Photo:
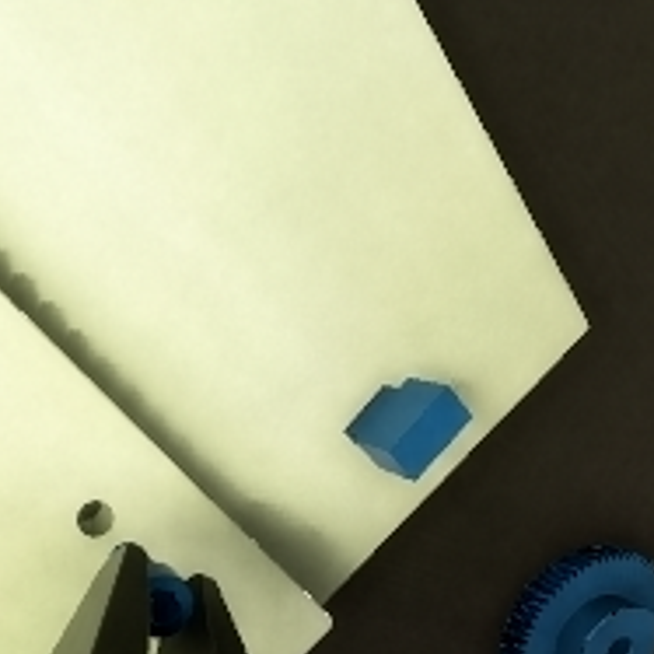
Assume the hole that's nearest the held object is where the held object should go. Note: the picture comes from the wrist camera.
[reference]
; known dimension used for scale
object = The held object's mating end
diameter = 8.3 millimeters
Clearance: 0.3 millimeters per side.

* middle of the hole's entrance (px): (95, 519)
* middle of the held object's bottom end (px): (126, 558)
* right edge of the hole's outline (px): (114, 517)
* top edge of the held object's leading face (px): (126, 540)
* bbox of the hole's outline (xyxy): [77, 501, 114, 537]
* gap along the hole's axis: 20.1 mm
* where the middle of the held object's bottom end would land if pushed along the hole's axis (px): (106, 531)
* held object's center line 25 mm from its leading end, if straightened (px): (159, 602)

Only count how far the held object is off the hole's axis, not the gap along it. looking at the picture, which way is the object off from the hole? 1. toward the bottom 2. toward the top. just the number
1

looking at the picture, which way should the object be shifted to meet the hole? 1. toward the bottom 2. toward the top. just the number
2

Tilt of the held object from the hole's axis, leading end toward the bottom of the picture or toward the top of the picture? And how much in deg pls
down, 1°
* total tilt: 1°
